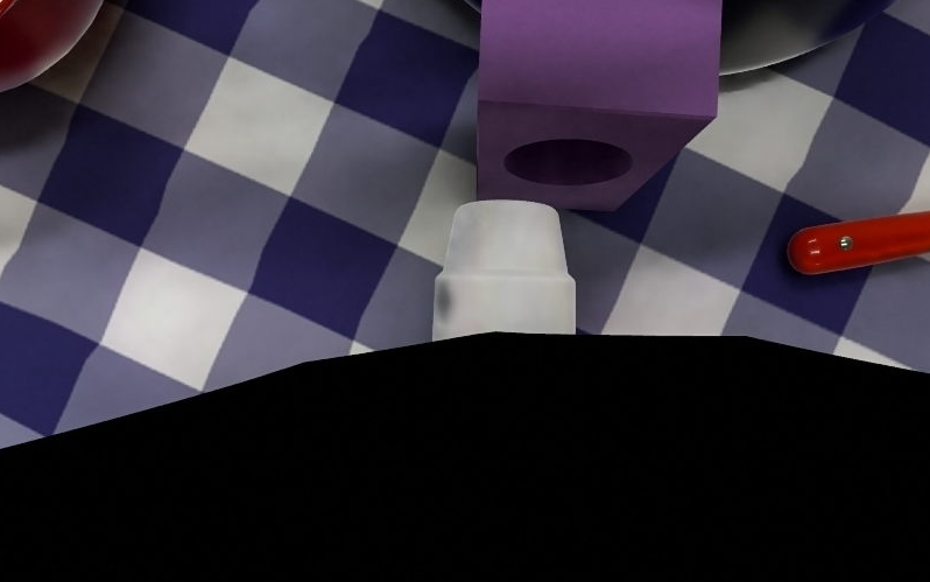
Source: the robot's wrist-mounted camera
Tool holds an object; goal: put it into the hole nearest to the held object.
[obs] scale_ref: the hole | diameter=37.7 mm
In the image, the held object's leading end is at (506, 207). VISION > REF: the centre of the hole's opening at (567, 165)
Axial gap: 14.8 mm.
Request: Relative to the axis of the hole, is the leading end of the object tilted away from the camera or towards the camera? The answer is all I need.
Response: Towards
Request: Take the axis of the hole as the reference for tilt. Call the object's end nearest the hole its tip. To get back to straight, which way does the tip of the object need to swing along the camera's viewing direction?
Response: Away from the camera
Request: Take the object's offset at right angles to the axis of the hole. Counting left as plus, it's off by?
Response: 16.7 mm
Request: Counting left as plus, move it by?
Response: -16.7 mm
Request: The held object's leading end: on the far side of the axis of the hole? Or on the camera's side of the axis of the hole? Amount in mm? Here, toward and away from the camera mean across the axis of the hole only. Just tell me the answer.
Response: Camera's side, 7.5 mm
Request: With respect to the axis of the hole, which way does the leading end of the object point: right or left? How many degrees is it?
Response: Left, 1°
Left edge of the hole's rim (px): (503, 163)
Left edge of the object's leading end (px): (457, 206)
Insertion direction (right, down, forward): [0.05, -1.00, 0.01]
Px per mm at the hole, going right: 3.4
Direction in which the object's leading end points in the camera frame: [0.02, -1.00, -0.09]
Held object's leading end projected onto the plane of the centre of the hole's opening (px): (509, 154)
